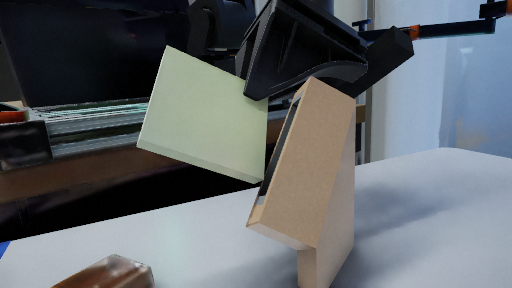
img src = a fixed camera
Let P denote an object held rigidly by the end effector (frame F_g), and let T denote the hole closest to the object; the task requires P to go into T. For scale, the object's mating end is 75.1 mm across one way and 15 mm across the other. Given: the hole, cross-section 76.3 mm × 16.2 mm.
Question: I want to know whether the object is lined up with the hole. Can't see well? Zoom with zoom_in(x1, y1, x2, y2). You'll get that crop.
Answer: zoom_in(90, 10, 300, 220)
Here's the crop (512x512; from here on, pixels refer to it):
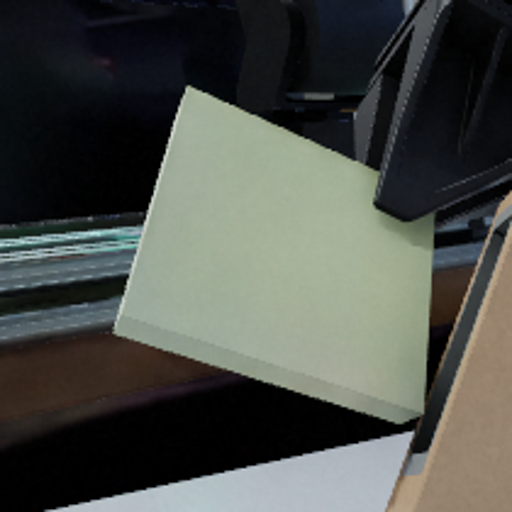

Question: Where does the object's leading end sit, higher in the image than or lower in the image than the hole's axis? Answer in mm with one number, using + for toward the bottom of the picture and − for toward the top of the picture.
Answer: -0.3

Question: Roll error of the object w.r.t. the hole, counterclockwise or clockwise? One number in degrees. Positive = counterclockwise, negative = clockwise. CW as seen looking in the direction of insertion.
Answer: 10

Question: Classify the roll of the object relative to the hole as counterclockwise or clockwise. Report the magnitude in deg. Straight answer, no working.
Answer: 10° counterclockwise

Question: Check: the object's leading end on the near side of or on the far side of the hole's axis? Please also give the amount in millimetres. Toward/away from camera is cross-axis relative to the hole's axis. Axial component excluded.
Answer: Can't tell exactly from this view: probably between 14.0 mm to the far side and 27.0 mm to the far side. I'd look again from closer, or from another side.

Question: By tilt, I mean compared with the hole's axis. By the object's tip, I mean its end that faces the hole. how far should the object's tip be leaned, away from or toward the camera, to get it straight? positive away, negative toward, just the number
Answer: -13°

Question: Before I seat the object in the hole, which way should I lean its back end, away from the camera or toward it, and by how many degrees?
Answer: Away from the camera, by 13 degrees.

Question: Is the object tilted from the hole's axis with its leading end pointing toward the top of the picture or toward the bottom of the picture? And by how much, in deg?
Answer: 8° up

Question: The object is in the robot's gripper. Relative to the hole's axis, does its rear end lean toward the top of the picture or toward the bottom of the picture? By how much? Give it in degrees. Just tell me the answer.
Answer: 8° down
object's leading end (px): [419, 304]
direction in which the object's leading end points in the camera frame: [0.89, 0.28, 0.36]
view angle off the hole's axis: 77°
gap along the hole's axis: 11.2 mm
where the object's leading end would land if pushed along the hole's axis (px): [452, 321]
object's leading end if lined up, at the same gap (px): [427, 310]
